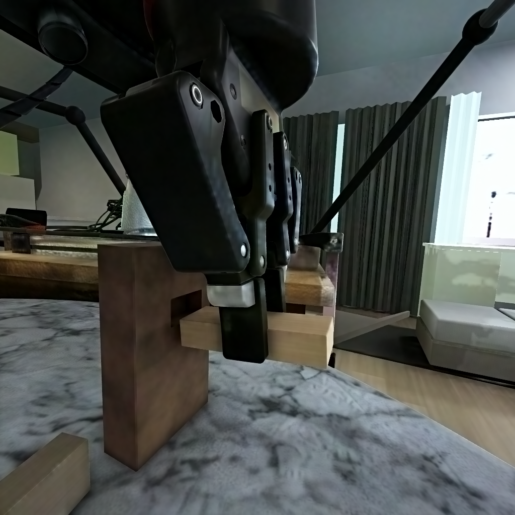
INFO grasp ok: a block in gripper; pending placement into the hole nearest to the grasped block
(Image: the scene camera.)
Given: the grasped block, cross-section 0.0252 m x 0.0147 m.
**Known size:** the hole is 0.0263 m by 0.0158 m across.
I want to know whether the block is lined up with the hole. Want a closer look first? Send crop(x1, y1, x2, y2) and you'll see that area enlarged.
crop(120, 230, 360, 470)
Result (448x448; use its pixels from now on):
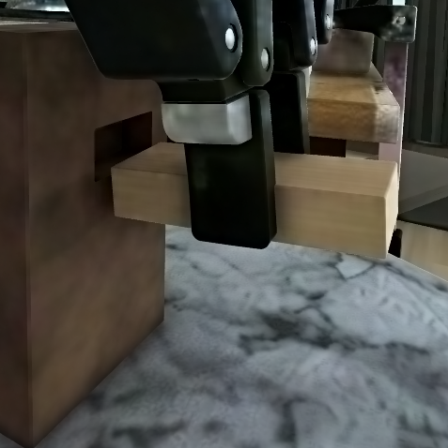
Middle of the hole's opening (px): x=125, y=144
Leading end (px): x=138, y=176
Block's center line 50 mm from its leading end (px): x=294, y=194
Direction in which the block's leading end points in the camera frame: [-0.92, 0.00, 0.38]

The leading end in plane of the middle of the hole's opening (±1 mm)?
No
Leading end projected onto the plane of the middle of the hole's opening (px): x=124, y=172

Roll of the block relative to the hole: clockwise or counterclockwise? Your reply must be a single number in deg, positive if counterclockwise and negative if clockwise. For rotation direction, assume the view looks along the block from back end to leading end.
1

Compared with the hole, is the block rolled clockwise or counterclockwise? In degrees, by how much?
Counterclockwise, 1°

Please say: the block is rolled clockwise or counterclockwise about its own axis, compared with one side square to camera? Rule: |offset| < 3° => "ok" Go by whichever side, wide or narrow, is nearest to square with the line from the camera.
Counterclockwise

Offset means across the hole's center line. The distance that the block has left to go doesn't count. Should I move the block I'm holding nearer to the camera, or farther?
I should move it nearer.

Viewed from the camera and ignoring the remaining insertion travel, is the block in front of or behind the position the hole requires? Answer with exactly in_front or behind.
behind

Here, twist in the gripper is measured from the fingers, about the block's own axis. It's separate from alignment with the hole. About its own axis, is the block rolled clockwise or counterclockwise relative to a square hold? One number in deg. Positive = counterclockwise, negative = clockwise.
1

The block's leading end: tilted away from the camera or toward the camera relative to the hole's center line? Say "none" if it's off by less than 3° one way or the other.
none

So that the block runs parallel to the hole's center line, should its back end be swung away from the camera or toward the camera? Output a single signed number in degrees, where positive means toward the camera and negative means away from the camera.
1

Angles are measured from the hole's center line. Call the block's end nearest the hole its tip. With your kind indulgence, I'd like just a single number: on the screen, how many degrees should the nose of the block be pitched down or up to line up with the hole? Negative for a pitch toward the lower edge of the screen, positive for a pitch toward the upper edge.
+5°
